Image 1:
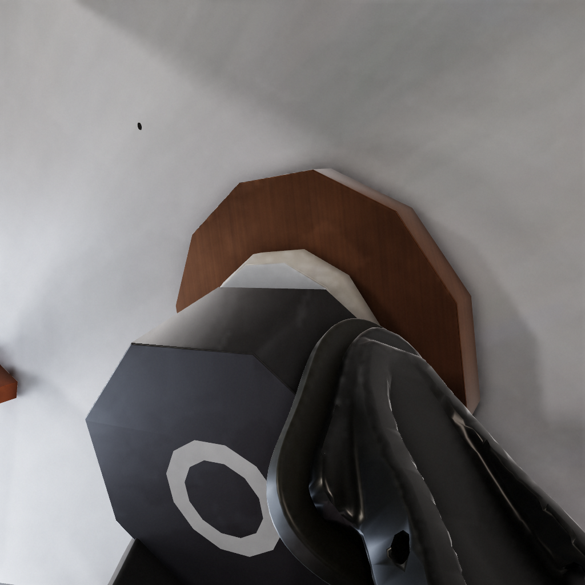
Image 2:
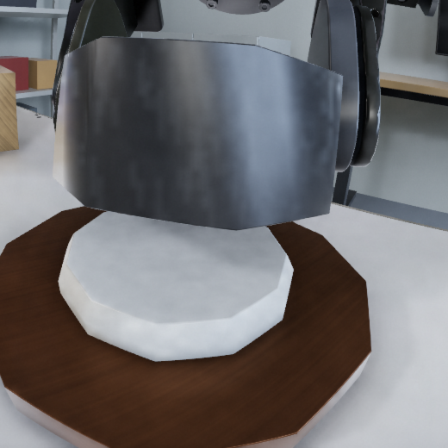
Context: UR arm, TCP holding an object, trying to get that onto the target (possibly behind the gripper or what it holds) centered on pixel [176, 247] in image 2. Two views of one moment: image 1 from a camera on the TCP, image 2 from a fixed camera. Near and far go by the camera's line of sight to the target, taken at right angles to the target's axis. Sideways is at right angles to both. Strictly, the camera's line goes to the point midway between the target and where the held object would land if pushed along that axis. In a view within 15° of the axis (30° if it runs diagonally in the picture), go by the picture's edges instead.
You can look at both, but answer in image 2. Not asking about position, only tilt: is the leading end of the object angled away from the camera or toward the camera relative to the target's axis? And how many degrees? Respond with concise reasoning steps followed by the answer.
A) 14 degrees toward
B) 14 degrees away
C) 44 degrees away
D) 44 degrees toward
If it were straight, the object would be seen about 66° from end-on
It's seen about 80° from end-on
Its back end leans 80 - 66 = 14° away from the camera, so its leading end points toward the camera
Final answer: A
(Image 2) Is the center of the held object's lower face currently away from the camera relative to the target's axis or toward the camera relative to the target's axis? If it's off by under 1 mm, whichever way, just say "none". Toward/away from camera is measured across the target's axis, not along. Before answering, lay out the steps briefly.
Image 2: leading end at (191, 189), target at (176, 247)
Image 1: leading end at (292, 416), target at (276, 357)
Let g be the gap along the axis, d the offset away from image 2's camera, and s the offset to the right in image 2
s ≈ 2.9 mm
In image 2 it looks 13.7 mm out along the axis: 0.84 g + 0.55 d - 0.01 s = 13.7
In image 1 it looks 13.1 mm across the axis (down is positive): 0.86 d + 0.51 s = 13.1
Solving: g = 7.5 mm, d = 13.5 mm
Final answer: away
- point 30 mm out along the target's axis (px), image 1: (180, 399)
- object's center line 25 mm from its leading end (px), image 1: (231, 489)
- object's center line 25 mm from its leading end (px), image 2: (201, 83)
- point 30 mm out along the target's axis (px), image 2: (181, 105)
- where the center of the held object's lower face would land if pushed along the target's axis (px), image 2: (190, 217)
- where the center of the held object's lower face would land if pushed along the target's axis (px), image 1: (312, 405)
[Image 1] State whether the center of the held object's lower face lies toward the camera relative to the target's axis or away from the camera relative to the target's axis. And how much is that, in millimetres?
toward, 3.5 mm
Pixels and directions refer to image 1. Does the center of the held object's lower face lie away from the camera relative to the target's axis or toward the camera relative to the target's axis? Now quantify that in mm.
toward, 3.5 mm
